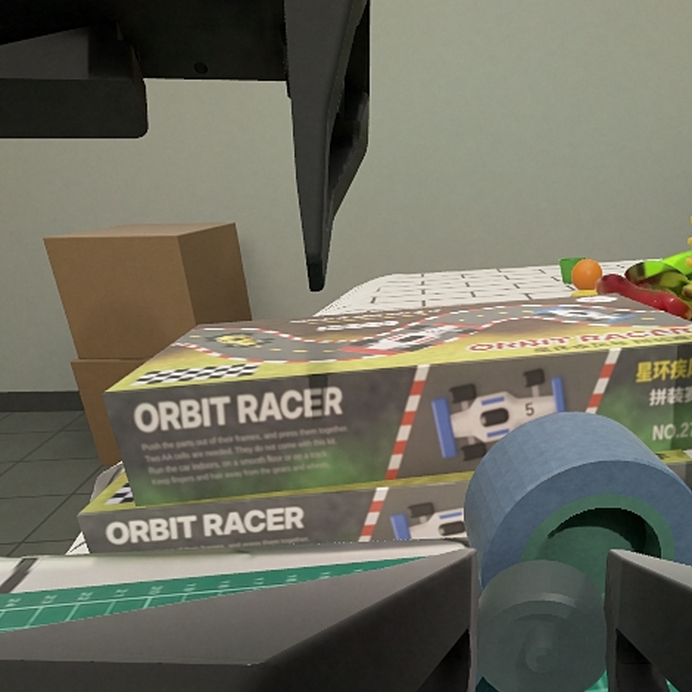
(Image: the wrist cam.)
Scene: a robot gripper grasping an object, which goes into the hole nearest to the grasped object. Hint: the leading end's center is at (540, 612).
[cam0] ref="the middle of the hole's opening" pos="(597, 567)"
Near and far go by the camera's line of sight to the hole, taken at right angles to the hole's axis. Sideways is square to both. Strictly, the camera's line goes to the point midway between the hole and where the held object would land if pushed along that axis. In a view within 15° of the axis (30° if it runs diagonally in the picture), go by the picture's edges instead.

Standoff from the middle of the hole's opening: 8.9 mm
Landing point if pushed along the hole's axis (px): (529, 583)
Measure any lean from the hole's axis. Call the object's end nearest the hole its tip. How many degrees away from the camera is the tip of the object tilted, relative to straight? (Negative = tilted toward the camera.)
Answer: 6°
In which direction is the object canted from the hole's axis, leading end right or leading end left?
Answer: Right
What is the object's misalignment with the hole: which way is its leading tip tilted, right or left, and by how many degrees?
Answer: Right, 11 degrees
